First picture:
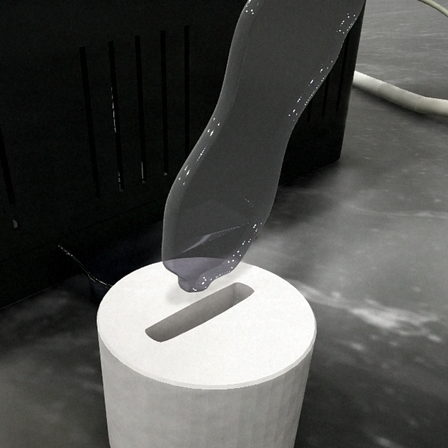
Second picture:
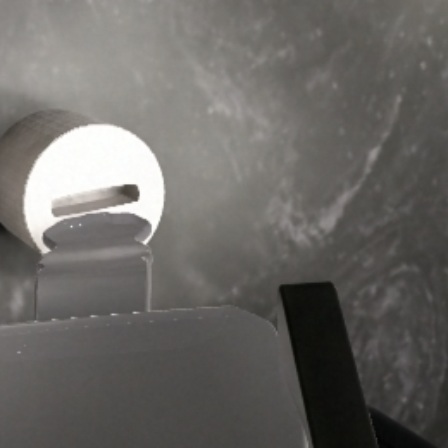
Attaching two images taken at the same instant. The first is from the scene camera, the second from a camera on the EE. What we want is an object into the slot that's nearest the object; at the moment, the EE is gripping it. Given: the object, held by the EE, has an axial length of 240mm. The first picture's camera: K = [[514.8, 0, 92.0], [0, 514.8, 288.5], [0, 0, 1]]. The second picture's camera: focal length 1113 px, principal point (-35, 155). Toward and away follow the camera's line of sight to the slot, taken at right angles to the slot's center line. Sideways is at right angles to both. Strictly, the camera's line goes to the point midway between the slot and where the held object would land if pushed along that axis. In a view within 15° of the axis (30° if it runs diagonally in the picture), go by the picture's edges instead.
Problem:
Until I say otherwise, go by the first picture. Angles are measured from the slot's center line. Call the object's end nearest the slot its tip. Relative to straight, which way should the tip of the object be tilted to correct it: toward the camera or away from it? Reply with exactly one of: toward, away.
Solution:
away

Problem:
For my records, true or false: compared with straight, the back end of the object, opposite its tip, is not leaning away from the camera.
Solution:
False

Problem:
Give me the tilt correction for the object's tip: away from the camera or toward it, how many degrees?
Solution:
Away from the camera, 12.7°

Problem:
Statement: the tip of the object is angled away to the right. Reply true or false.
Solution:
false

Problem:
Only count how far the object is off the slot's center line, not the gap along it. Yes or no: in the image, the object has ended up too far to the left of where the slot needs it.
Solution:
Yes

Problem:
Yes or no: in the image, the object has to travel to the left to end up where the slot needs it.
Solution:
No

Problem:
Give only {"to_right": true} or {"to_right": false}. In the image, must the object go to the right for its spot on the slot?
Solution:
{"to_right": true}

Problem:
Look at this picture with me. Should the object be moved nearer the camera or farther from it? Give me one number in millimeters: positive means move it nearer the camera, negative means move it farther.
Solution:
+3.6 mm

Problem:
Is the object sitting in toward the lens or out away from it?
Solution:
out
